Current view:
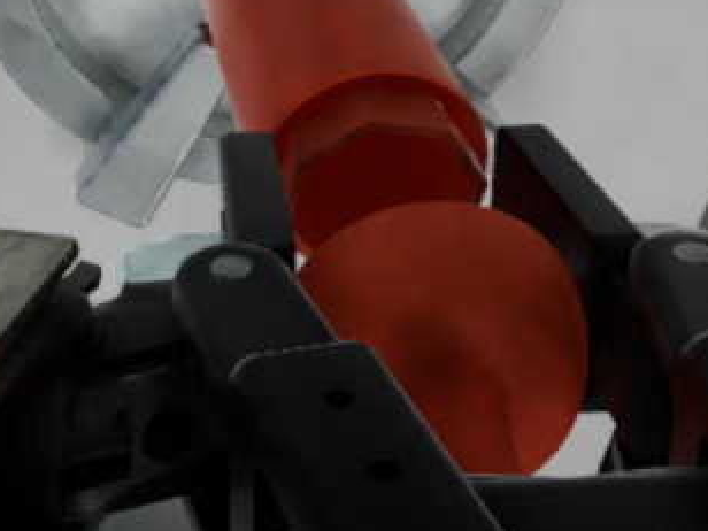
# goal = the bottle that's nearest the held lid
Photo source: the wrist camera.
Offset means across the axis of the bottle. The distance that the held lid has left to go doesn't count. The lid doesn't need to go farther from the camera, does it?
Yes, it does.

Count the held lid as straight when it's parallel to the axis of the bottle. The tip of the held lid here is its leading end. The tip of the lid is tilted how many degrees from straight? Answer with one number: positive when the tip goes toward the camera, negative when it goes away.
-7.6°

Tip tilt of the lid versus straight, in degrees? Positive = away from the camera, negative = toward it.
+7.6°
